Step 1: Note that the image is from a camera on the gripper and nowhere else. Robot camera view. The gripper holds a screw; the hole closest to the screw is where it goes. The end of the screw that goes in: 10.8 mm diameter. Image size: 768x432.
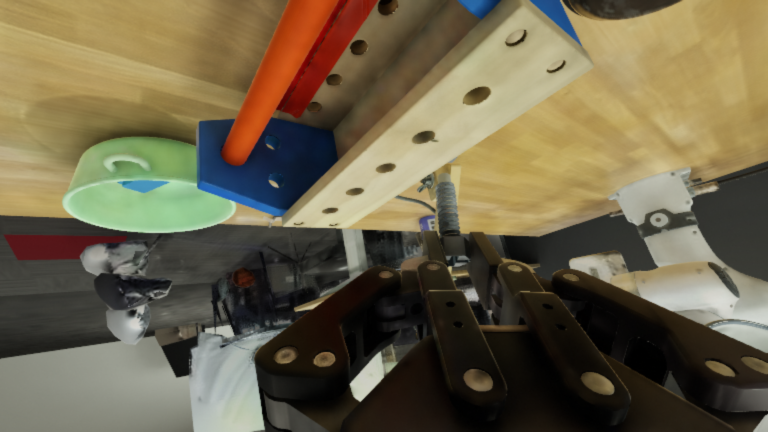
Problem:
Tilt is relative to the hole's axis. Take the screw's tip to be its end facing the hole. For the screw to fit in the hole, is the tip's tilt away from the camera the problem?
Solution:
Yes
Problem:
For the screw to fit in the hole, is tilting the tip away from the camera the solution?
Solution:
No
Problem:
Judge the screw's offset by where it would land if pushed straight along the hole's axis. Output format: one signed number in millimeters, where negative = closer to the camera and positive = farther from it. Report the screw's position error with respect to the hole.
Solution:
-1.9
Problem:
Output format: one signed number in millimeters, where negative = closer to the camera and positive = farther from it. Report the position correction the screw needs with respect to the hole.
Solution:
1.9
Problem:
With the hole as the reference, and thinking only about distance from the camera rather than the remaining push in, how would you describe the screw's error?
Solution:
Closer to the camera than the target
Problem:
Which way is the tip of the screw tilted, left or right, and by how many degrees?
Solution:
Right, 8 degrees
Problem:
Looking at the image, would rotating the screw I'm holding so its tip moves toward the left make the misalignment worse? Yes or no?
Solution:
No
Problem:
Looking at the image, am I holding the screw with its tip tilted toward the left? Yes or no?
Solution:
No
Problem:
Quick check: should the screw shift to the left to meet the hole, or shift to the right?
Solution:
It should shift to the left.
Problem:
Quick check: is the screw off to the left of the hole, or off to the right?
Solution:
It's off to the right.
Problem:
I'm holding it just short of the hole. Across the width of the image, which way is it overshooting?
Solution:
To the right.
